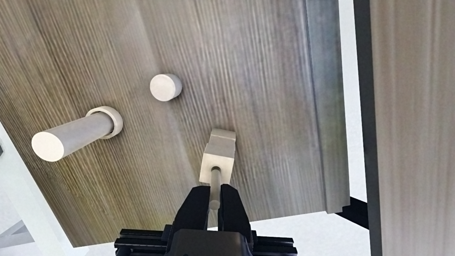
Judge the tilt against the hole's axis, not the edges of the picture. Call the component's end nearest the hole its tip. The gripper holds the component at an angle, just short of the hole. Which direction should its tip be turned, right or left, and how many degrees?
Right, 4 degrees
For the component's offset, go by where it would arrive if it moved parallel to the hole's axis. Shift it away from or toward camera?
Toward
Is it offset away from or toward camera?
Away
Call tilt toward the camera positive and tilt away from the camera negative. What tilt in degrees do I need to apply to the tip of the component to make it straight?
+2°
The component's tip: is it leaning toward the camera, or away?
away
